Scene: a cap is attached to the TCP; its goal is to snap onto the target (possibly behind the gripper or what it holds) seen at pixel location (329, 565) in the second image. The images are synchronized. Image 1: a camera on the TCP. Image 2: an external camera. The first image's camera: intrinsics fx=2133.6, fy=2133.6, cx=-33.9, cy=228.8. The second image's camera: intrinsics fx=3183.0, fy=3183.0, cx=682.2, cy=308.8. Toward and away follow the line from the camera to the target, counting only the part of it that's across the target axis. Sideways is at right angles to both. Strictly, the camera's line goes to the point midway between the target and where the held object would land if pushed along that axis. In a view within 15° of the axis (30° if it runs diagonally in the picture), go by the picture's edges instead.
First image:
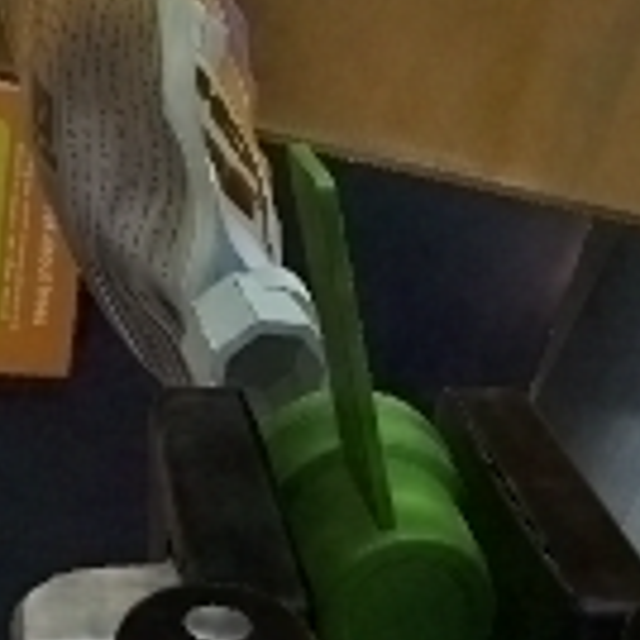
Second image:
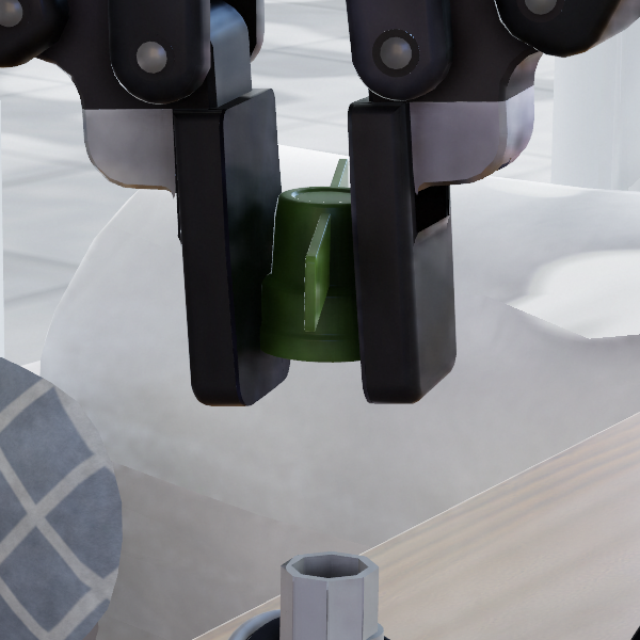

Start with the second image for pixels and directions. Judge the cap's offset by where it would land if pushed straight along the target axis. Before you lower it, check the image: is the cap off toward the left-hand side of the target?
Yes
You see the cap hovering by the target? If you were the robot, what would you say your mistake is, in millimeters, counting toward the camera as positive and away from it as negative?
-2.9 mm
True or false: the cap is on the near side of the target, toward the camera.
False
